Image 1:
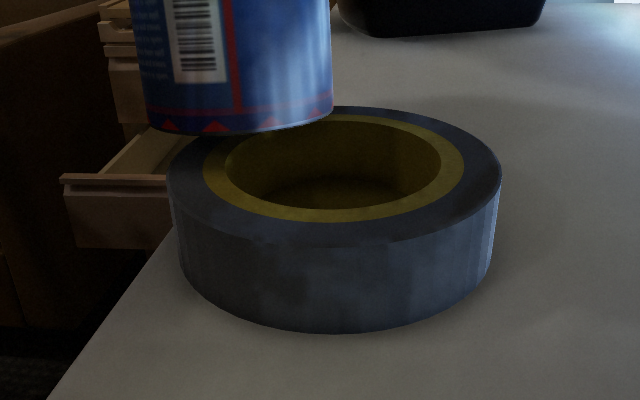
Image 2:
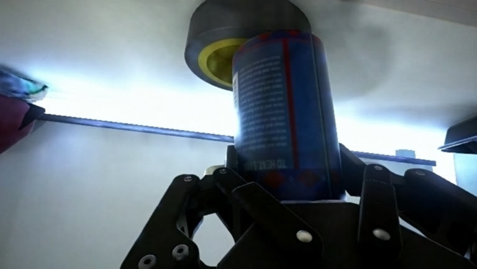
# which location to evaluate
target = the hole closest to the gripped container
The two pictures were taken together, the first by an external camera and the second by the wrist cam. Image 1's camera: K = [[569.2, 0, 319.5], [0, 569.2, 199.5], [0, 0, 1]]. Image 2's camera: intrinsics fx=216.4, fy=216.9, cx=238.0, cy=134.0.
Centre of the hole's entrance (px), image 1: x=332, y=157
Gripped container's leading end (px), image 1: x=242, y=114
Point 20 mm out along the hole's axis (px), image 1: x=331, y=105
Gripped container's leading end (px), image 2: x=277, y=60
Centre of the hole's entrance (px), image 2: x=246, y=69
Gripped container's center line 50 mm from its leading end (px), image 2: x=281, y=119
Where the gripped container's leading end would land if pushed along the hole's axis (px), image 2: x=277, y=50
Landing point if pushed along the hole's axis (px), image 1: x=244, y=135
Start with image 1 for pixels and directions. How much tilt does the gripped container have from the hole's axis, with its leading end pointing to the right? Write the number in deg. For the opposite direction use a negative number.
1
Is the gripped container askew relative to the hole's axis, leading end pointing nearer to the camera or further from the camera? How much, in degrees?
Nearer, 8°
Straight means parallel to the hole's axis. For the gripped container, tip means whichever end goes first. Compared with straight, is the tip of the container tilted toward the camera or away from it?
The tip is tilted 8° toward the camera.
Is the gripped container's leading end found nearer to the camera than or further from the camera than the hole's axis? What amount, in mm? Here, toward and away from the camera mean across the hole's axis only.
Further, 28 mm
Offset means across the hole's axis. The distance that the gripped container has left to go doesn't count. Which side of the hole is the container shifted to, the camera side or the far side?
The far side, 28 mm.
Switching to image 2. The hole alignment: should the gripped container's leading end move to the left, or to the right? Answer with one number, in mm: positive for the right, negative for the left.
-27
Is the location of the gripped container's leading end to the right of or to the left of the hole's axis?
Right
